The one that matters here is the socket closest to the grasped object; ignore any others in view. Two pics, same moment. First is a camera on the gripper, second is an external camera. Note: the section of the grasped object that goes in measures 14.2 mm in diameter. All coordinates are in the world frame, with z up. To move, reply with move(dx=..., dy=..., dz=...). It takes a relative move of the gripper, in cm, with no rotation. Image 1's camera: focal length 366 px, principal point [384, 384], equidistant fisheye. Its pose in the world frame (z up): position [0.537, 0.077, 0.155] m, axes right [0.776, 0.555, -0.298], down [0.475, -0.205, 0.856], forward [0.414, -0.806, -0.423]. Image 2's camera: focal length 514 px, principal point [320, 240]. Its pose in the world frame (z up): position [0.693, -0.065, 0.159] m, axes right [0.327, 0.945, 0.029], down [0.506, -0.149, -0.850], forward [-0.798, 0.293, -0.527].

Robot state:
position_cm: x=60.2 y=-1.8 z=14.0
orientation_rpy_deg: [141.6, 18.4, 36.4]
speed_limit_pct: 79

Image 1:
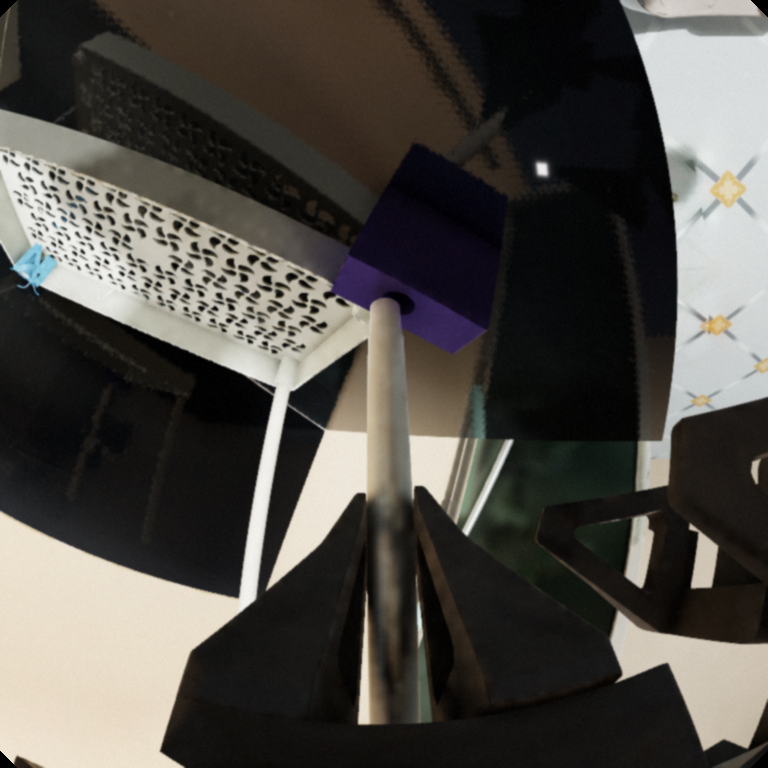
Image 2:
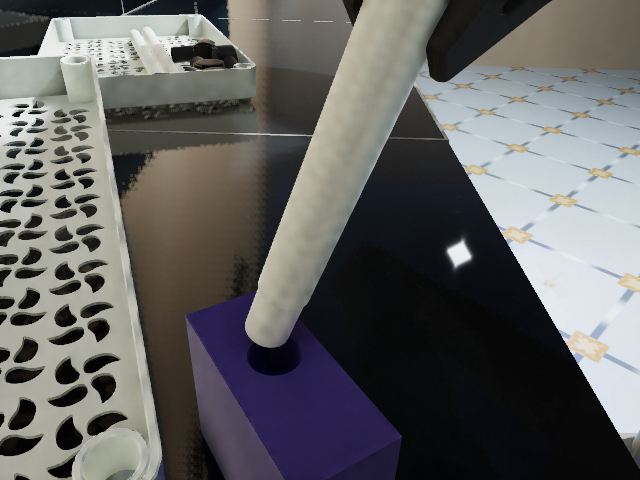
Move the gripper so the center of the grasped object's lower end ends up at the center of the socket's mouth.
move(dx=0.5, dy=0.1, dz=-0.5)

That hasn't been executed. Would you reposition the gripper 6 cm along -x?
move(dx=-6.0, dy=0.0, dz=0.0)
